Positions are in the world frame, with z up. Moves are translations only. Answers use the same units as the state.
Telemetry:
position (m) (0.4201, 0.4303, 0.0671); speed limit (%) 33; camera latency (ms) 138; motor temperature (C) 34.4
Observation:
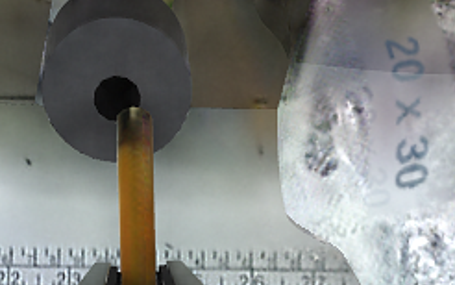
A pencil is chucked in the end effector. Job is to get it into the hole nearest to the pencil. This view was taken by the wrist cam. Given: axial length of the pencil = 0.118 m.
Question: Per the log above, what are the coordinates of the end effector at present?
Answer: (0.4201, 0.4303, 0.0671)
